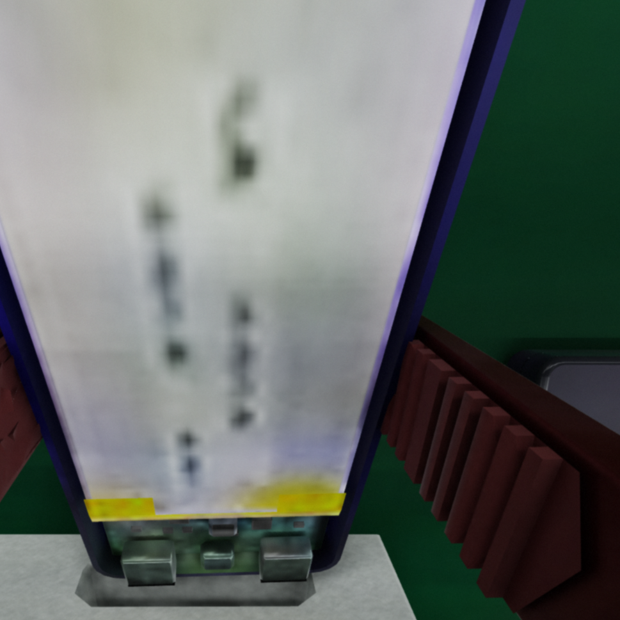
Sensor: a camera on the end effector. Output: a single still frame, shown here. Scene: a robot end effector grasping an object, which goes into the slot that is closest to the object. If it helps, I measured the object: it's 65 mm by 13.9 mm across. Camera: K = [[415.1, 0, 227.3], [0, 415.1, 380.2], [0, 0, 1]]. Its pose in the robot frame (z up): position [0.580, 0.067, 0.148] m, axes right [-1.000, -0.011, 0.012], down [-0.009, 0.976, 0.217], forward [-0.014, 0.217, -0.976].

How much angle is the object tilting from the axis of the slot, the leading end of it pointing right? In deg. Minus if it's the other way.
1
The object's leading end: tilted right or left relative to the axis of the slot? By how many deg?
right, 1 deg
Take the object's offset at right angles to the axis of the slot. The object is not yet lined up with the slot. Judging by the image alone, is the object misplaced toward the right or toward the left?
Toward the right
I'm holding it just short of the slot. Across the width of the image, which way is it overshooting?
To the right.
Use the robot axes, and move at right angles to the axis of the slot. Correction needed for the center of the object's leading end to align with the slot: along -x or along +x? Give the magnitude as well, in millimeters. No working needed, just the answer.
+x, 5.9 mm
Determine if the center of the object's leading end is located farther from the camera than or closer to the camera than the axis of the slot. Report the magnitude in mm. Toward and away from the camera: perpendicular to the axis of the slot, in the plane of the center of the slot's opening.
farther, 1.6 mm
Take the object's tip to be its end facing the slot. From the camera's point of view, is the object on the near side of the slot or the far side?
The far side.
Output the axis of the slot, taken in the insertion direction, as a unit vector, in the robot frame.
[0.00, 0.97, -0.24]
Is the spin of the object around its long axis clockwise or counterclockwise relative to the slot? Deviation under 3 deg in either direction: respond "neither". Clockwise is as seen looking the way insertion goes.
neither
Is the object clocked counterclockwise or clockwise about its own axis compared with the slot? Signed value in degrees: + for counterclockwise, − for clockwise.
1
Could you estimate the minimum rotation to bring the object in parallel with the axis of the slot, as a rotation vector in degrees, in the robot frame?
[12, 0, -1]
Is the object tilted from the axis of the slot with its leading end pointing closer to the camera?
no
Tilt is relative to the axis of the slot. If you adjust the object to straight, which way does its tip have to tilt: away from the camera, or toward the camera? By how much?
Toward the camera, 12 degrees
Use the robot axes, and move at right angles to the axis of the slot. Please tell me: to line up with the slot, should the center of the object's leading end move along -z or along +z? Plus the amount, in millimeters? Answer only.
+z, 1.8 mm
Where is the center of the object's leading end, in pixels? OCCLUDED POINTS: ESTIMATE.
x=217, y=563
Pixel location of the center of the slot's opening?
x=196, y=581
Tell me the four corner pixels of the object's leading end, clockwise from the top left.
x=115, y=547, x=317, y=541, x=326, y=580, x=108, y=587
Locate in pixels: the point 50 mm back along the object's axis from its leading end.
x=215, y=438
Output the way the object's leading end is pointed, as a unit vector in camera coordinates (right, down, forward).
[0.00, 0.79, 0.62]
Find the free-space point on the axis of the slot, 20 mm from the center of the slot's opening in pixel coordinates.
x=195, y=529
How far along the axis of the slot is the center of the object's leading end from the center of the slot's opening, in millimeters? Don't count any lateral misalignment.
5.2 mm
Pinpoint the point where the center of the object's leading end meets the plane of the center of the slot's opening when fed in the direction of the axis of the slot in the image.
x=217, y=576
